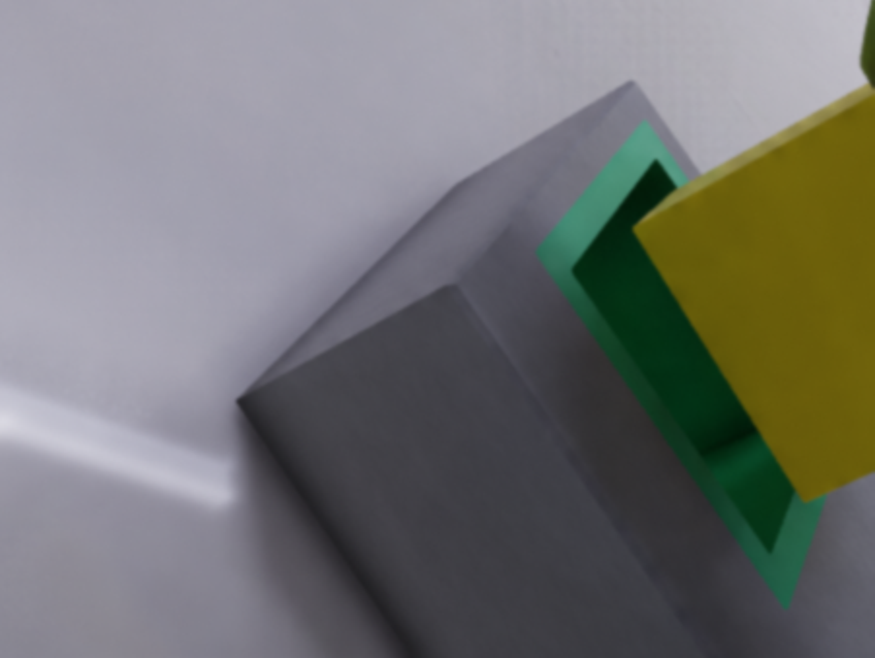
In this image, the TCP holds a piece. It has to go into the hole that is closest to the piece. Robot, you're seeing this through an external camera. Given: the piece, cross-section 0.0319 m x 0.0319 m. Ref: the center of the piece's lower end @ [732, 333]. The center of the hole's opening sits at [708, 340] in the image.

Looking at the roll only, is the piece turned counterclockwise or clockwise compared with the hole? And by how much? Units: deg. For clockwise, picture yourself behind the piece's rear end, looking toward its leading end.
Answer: Clockwise, 8°

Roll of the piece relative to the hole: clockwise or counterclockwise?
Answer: Clockwise

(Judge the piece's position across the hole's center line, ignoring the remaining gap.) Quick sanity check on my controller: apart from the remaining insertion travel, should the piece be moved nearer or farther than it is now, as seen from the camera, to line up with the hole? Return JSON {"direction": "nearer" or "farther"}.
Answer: {"direction": "farther"}

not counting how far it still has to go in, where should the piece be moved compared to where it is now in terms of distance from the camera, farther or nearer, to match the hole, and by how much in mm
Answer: farther, 1.9 mm

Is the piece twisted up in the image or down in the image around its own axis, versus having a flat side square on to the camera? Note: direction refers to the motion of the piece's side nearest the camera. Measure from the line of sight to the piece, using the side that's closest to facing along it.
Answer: Down

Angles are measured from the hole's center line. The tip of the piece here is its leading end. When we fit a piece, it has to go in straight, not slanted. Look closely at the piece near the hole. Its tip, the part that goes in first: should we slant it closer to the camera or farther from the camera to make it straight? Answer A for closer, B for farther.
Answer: B

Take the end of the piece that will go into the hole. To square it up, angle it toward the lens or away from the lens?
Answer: Away from the lens

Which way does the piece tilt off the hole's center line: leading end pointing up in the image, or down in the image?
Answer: Down

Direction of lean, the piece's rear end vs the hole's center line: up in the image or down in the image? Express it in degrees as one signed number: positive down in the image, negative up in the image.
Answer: -2

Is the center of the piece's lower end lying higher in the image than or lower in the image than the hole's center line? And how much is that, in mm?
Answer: Lower, 0.4 mm

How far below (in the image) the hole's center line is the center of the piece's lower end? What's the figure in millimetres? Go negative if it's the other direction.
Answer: 0.4

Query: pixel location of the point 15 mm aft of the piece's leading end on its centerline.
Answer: [859, 268]

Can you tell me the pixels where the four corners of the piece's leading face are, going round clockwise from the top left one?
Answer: [630, 228], [673, 190], [821, 425], [804, 504]

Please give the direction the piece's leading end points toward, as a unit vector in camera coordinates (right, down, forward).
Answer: [-0.75, 0.51, 0.41]

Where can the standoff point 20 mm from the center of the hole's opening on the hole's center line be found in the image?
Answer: [871, 264]

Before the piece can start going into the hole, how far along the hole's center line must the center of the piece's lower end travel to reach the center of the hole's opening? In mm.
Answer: 3.7 mm

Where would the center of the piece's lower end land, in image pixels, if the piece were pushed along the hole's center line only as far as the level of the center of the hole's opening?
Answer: [703, 346]

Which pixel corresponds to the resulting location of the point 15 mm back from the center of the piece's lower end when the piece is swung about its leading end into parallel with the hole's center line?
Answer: [856, 275]

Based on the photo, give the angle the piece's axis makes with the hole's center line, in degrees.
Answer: 12°
